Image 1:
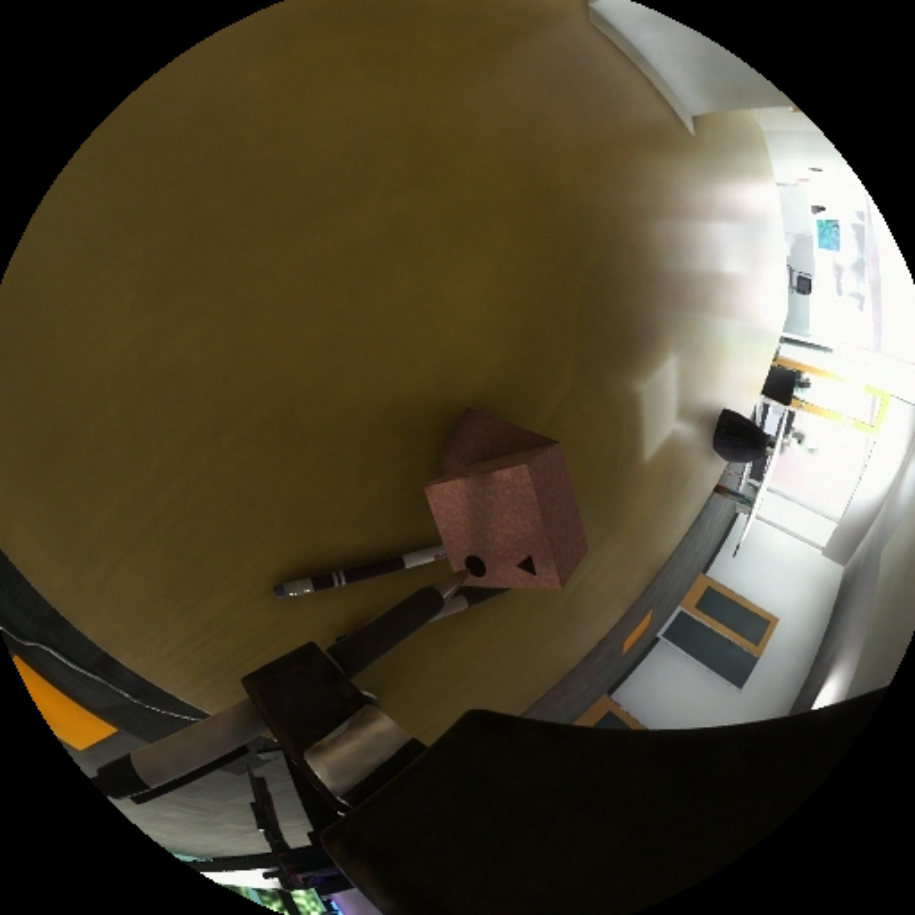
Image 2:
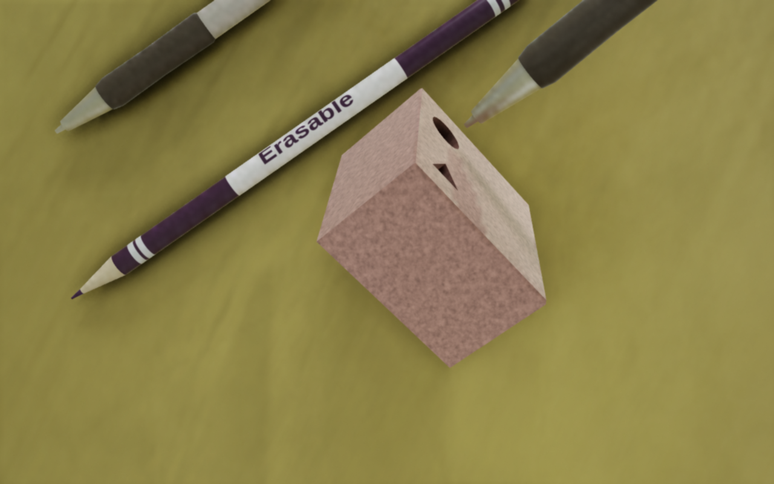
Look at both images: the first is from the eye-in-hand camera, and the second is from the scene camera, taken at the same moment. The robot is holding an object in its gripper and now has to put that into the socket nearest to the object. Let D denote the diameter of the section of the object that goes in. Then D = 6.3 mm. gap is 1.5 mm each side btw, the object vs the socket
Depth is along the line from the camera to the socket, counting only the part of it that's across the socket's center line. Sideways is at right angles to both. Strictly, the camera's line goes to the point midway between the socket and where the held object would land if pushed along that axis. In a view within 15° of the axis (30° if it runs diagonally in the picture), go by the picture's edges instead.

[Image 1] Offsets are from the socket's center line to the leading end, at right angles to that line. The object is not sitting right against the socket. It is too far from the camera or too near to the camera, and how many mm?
Too near to the camera, by 2 mm.
